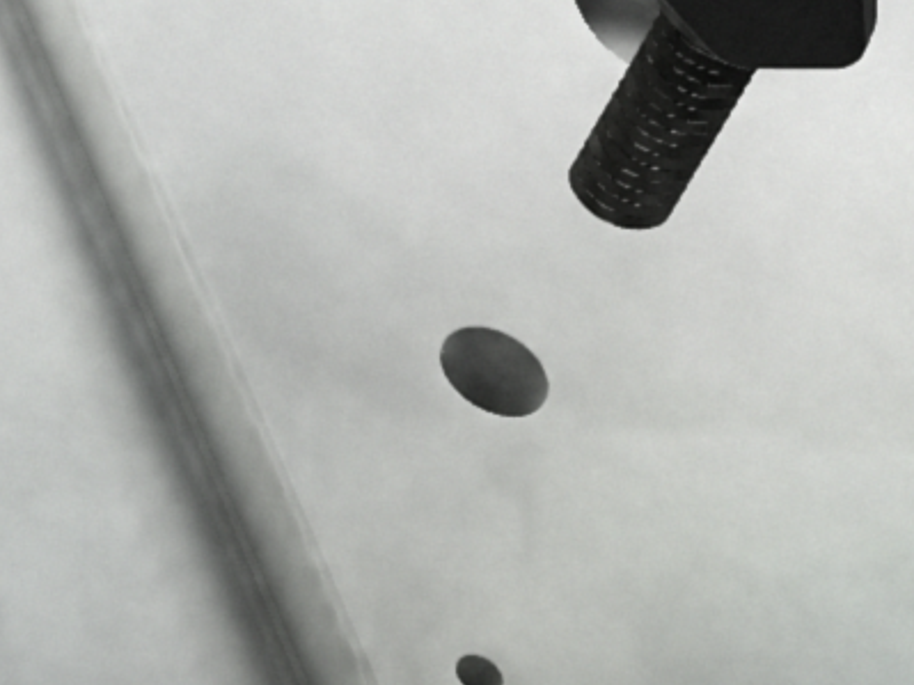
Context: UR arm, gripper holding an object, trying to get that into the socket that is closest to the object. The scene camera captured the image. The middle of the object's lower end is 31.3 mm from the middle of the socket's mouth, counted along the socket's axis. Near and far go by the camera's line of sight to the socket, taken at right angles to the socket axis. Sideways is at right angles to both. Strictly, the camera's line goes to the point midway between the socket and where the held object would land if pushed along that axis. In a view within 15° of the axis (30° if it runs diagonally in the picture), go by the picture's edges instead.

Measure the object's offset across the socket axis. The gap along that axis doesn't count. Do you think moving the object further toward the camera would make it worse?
Yes
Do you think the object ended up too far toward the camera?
Yes
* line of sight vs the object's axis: 50 deg
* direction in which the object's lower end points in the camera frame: [-0.38, 0.67, 0.64]
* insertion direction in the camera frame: [-0.39, 0.67, 0.64]
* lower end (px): (619, 192)
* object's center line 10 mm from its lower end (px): (673, 100)
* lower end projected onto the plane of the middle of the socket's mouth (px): (454, 464)
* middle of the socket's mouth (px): (495, 371)
